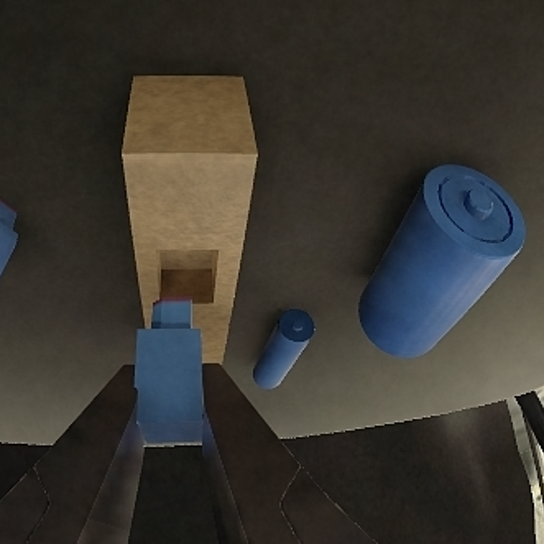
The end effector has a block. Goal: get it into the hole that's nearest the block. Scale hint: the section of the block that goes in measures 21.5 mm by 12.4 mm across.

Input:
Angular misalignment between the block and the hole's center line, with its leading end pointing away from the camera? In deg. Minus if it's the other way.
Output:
-3
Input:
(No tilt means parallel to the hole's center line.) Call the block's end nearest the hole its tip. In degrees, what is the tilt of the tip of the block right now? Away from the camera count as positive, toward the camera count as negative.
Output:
-3°
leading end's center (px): (173, 314)
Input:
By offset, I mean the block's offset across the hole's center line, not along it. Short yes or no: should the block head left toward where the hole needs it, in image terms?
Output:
No
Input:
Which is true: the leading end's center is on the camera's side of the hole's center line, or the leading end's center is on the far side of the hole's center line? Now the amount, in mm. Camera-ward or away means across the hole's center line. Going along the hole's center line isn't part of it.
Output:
camera's side, 1 mm
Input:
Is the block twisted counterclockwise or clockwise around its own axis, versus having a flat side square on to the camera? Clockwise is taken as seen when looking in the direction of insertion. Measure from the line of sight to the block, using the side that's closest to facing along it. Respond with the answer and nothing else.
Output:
counterclockwise
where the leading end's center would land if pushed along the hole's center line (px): (173, 277)
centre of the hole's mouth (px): (186, 278)
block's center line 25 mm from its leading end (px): (172, 424)
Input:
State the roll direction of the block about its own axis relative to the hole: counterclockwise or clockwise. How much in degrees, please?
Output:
counterclockwise, 3 deg
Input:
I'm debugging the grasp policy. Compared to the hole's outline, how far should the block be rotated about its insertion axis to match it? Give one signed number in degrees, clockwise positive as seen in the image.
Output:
3°
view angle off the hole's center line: 56 deg
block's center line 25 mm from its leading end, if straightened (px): (173, 423)
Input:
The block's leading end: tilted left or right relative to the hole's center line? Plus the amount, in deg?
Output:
0 deg
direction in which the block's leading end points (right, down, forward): [-0.01, -0.81, 0.58]
